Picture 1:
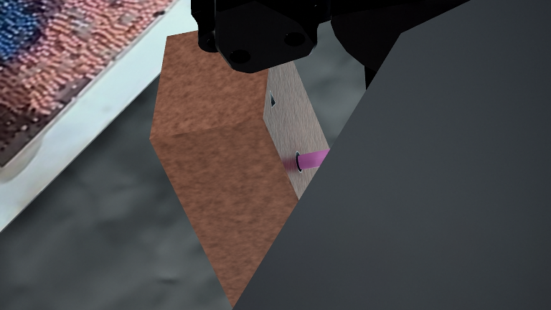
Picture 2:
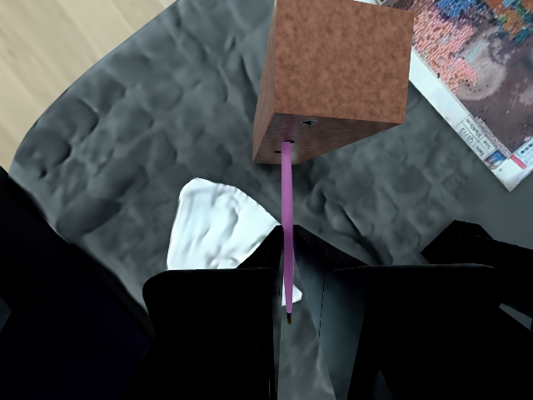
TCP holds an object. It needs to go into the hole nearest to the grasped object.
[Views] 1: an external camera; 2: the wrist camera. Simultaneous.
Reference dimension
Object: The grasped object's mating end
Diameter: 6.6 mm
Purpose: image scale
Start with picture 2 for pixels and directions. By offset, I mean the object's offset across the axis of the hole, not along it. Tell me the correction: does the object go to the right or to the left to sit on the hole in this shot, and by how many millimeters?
To the right, 1.7 millimeters
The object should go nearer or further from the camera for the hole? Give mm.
Further, 2.2 mm.
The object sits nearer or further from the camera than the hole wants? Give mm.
Nearer, 2.2 mm.
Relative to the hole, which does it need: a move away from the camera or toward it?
away
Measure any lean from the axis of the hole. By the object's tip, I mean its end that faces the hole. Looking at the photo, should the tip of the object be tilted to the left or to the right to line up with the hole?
To the right.
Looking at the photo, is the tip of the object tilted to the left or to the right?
To the left.
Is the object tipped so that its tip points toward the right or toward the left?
Its tip points toward the left.
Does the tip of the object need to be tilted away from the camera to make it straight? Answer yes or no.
yes
